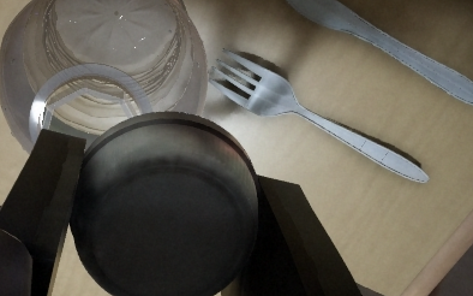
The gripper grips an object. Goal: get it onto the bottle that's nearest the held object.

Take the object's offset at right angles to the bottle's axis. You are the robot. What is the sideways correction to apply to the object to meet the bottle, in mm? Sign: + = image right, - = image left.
-14.4 mm

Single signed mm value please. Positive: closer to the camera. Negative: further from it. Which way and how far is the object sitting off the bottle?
7.7

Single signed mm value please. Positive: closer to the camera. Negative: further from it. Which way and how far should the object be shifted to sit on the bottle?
-7.7
